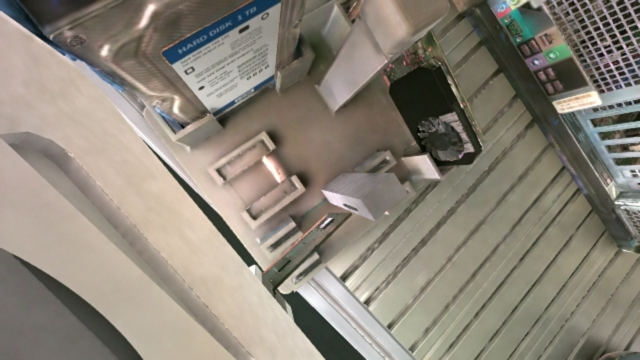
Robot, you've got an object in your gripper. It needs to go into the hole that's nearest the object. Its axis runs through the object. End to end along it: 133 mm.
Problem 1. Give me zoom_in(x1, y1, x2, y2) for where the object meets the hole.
zoom_in(250, 160, 400, 310)
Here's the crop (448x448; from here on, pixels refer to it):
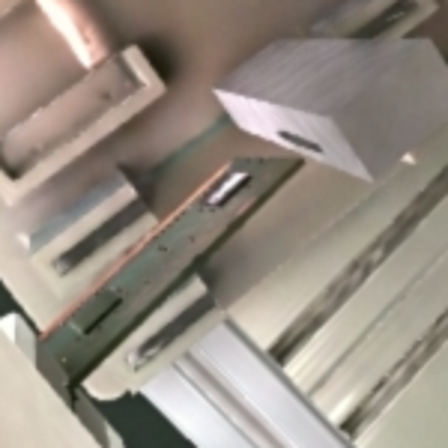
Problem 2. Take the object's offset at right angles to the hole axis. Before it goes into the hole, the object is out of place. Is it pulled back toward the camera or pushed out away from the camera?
Pulled back
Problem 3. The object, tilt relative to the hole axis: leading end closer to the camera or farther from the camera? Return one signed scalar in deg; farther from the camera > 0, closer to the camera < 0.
13
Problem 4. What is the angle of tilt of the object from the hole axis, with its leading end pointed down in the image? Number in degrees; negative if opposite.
-5
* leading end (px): (267, 159)
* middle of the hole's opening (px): (297, 140)
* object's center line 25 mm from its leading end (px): (185, 236)
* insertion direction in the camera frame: [0.80, -0.58, 0.18]
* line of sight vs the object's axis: 68 deg
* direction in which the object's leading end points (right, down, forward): [0.71, -0.58, 0.40]
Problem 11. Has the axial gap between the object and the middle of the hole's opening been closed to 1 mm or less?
no
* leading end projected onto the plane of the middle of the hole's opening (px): (309, 126)
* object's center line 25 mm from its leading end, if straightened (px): (175, 230)
